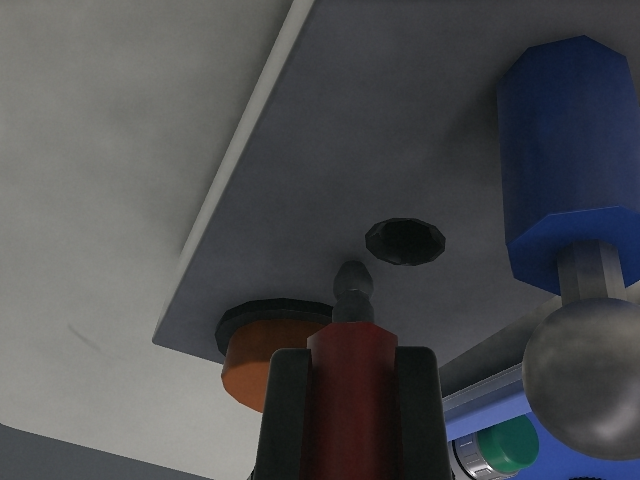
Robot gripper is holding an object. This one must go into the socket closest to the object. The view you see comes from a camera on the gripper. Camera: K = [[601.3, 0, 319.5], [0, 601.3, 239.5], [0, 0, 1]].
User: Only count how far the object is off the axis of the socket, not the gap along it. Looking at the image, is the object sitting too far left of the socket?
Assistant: Yes
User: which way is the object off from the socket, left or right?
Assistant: left
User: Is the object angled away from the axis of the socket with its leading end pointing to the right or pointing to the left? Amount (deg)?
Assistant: 5.8° left
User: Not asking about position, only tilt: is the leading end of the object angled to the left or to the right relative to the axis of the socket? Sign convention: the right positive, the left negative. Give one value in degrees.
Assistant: -5.8
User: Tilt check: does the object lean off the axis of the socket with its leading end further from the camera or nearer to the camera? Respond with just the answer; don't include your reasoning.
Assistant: further
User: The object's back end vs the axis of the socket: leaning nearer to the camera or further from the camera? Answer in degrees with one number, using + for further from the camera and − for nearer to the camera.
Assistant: -4.1
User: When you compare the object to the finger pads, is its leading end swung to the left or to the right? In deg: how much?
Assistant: 0.4° left
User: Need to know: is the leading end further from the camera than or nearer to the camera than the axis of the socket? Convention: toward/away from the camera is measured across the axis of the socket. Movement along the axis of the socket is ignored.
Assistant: further
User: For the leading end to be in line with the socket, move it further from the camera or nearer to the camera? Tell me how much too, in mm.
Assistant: 8.2 mm nearer
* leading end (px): [353, 267]
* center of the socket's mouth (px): [404, 242]
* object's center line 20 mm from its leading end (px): [353, 354]
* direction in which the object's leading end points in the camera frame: [0.04, -0.76, 0.65]
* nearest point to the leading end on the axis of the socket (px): [404, 247]
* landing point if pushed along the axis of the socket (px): [353, 262]
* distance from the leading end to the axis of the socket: 12.6 mm
